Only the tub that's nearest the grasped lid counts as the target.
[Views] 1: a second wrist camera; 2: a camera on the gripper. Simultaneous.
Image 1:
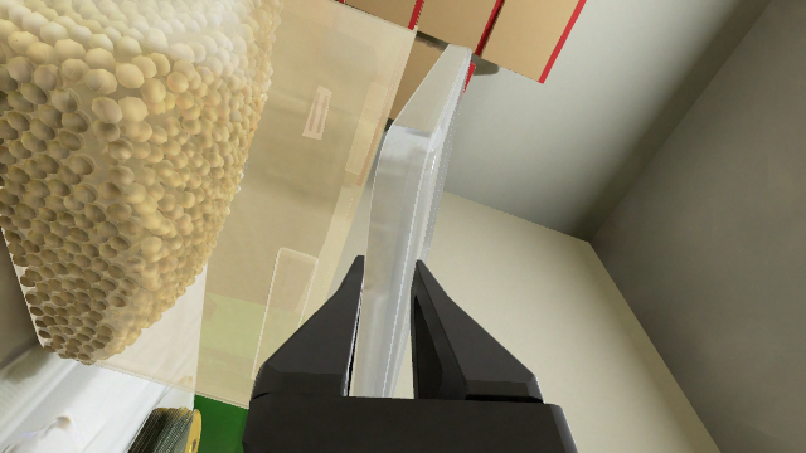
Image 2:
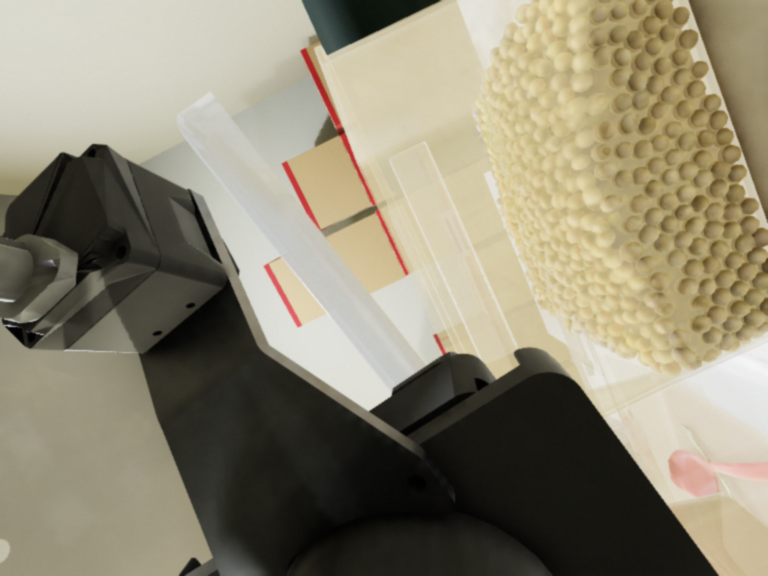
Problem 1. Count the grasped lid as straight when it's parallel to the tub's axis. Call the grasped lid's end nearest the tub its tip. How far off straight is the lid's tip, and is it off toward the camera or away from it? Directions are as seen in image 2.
6.3°, away from the camera

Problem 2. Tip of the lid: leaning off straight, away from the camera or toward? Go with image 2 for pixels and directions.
Away

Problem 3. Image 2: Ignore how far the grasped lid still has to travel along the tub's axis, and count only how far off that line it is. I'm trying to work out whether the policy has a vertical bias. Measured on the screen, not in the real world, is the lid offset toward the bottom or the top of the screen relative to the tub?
Top

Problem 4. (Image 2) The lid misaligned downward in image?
No

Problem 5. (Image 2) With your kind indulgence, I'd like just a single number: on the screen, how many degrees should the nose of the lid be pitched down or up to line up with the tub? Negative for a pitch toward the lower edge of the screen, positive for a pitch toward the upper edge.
-12.8°
